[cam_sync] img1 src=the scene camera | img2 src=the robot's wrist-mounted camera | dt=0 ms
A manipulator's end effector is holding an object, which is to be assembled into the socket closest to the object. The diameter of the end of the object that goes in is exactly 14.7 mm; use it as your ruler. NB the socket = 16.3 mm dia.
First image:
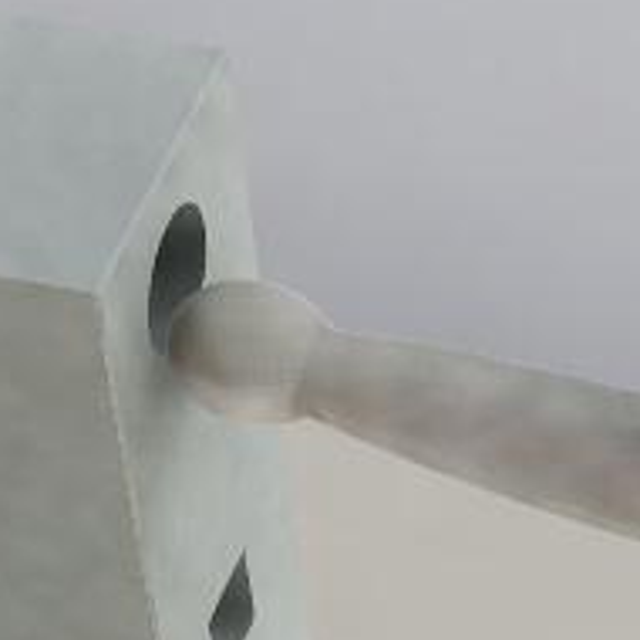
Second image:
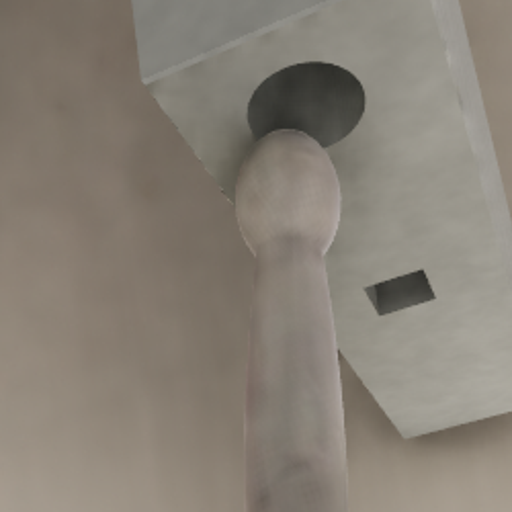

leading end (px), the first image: (171, 329)
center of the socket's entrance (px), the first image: (177, 280)
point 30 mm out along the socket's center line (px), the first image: (454, 330)
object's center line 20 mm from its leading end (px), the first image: (346, 380)
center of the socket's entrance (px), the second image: (306, 110)
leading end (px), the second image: (286, 138)
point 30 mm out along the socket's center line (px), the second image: (335, 314)
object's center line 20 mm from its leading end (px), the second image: (289, 274)
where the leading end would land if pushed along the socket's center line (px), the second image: (286, 134)
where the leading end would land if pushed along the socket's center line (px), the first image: (166, 328)

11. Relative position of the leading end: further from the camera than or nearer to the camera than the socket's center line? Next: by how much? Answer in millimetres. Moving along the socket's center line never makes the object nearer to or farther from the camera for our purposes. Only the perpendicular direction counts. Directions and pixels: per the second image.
4 mm further

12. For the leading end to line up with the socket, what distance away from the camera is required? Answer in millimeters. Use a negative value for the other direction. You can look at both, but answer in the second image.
-4

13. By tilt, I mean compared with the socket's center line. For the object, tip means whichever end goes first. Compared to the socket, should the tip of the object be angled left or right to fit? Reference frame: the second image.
Left.

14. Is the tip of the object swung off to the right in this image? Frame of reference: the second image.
Yes.

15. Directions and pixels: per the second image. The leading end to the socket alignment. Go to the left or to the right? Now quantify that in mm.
3 mm right

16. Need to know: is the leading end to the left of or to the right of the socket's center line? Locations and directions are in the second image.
left

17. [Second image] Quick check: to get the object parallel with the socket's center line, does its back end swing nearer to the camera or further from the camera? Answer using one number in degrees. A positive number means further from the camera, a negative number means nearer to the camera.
-2

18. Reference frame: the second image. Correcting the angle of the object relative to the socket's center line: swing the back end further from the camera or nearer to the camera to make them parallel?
nearer
